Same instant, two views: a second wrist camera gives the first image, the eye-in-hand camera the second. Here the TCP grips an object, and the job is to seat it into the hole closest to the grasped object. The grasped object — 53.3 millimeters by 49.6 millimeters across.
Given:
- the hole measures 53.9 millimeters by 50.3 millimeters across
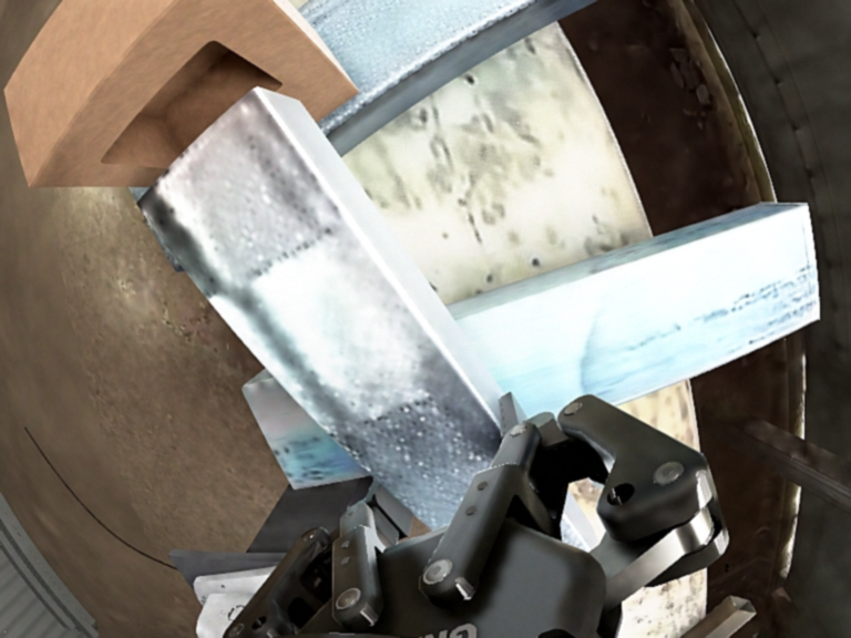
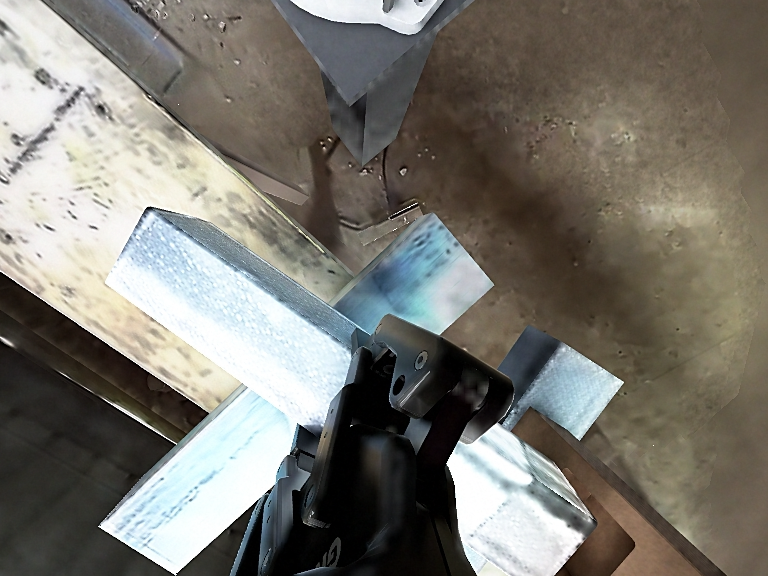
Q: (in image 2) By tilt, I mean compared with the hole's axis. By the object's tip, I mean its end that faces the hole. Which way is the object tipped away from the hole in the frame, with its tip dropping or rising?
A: dropping
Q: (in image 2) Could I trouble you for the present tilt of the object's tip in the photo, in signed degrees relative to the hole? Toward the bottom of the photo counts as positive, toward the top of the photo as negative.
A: +6°
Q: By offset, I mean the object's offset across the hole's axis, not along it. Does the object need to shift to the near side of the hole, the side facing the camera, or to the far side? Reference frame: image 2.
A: near
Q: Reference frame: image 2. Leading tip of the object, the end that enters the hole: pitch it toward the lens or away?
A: Away
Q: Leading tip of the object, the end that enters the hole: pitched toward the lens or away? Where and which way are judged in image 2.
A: Toward the lens
